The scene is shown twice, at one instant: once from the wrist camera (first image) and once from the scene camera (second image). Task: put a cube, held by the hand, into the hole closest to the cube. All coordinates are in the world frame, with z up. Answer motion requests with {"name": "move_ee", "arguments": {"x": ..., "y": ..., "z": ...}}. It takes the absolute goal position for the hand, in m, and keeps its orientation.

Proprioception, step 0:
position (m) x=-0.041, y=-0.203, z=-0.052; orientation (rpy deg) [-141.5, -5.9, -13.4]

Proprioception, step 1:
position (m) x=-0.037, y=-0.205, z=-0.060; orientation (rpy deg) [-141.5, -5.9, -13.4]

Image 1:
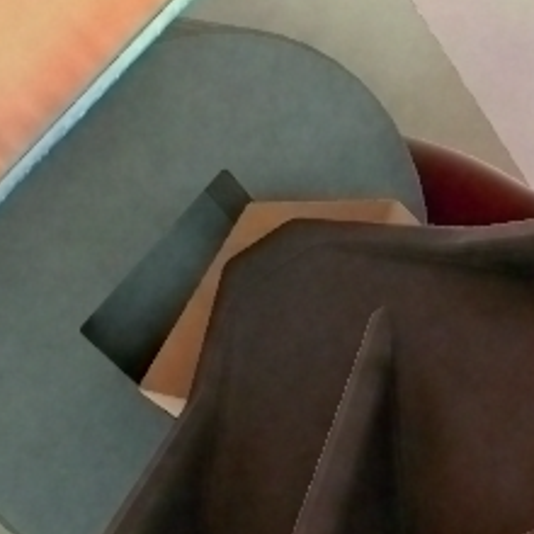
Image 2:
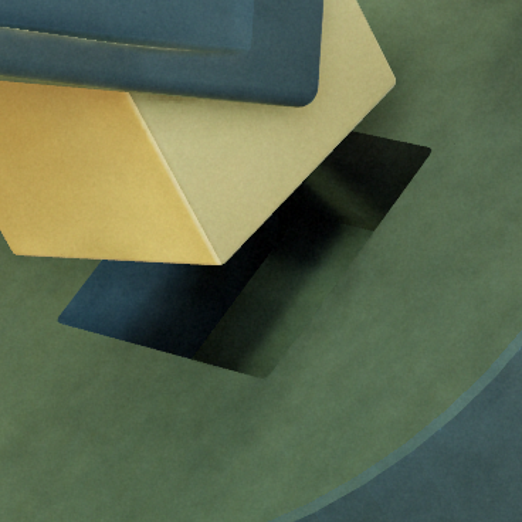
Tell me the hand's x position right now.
-0.037

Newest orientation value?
[-141.5, -5.9, -13.4]

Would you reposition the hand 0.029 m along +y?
{"name": "move_ee", "arguments": {"x": -0.037, "y": -0.176, "z": -0.060}}

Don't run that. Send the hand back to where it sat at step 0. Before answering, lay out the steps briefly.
Now at x=-0.037, y=-0.205, z=-0.060
Move by x=-0.004, y=0.002, z=0.008
x: -0.037 - 0.004 = -0.041
y: -0.205 + 0.002 = -0.203
z: -0.060 + 0.008 = -0.052
Final answer: {"name": "move_ee", "arguments": {"x": -0.041, "y": -0.203, "z": -0.052}}

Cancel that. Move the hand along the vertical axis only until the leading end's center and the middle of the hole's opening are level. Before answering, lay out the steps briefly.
Now at x=-0.037, y=-0.205, z=-0.060
Move by x=0.000, y=0.000, z=-0.011
x: -0.037 + 0.000 = -0.037
y: -0.205 + 0.000 = -0.205
z: -0.060 - 0.011 = -0.071
Final answer: {"name": "move_ee", "arguments": {"x": -0.037, "y": -0.205, "z": -0.071}}
